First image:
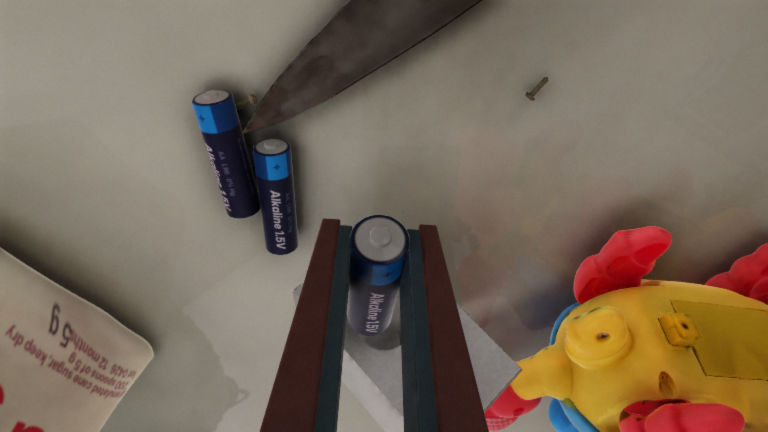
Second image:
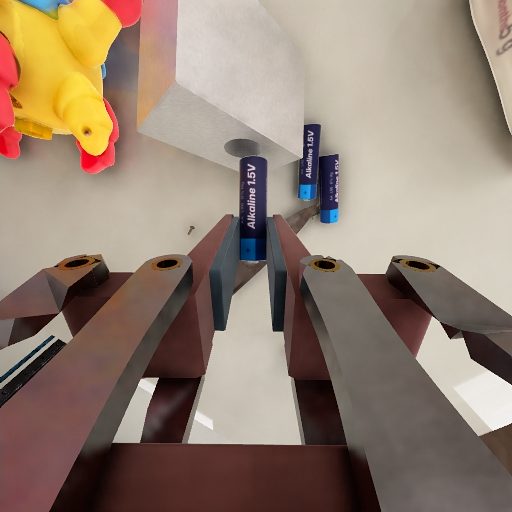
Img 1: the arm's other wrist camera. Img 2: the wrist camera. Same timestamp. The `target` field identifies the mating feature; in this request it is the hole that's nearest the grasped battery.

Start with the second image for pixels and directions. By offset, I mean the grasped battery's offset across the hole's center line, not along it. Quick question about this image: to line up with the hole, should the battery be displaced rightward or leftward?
It should be displaced leftward.
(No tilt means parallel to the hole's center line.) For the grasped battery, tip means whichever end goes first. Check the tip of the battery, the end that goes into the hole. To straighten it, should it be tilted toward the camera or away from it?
Away from it
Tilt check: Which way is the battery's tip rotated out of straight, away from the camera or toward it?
The tip is rotated 4° toward the camera.
